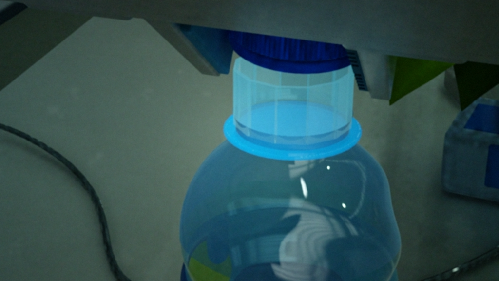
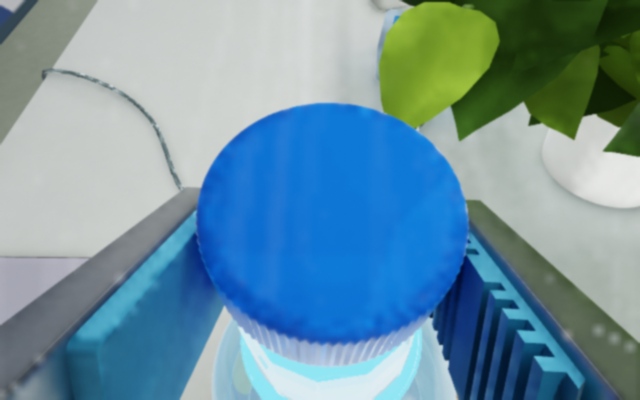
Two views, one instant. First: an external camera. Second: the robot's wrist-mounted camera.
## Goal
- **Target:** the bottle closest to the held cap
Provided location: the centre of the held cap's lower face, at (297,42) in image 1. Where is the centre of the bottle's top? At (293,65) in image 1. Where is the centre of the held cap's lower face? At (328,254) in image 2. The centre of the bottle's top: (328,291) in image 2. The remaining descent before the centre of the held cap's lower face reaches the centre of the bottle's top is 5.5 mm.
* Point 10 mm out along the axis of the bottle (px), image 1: (294,33)
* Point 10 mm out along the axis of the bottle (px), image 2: (326,266)
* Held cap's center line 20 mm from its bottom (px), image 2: (332,200)
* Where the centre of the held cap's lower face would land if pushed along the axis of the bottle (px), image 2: (328,268)
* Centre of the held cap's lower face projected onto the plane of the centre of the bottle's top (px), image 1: (297,60)

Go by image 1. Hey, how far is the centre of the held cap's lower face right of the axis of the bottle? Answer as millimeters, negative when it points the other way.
1

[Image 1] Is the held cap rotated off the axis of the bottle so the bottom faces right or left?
Left

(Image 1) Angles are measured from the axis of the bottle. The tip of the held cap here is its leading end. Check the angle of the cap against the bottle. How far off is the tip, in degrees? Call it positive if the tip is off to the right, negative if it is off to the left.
-2°

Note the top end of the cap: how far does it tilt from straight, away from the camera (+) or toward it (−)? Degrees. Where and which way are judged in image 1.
-7°

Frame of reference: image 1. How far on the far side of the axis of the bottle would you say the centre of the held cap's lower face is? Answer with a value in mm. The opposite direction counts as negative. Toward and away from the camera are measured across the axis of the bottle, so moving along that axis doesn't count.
5

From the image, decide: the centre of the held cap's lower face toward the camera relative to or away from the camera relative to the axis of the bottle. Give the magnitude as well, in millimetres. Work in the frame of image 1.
Away, 5 mm

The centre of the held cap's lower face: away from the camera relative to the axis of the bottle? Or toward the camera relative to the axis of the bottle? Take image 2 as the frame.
Away

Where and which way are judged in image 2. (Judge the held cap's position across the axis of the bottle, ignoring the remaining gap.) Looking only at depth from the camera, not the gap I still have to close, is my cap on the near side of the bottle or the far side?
It's on the far side.
